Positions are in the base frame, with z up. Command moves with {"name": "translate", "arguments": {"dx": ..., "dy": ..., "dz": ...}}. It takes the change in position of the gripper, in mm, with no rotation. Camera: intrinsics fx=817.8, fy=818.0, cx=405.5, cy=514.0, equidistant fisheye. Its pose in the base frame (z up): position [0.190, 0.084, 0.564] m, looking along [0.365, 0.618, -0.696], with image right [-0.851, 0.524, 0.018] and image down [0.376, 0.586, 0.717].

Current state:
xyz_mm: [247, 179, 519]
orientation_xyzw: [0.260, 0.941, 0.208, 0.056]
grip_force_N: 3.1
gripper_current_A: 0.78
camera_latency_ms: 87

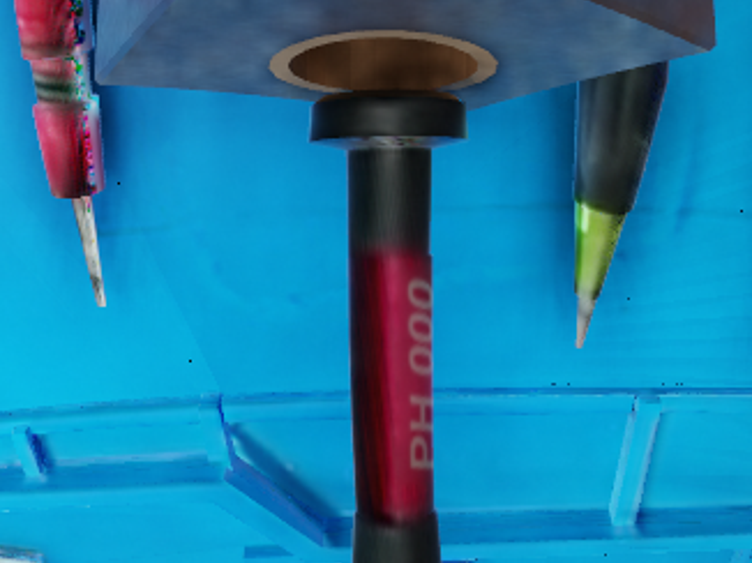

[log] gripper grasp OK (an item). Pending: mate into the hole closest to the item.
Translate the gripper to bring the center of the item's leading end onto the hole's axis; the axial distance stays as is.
{"name": "translate", "arguments": {"dx": -1, "dy": -2, "dz": 3}}
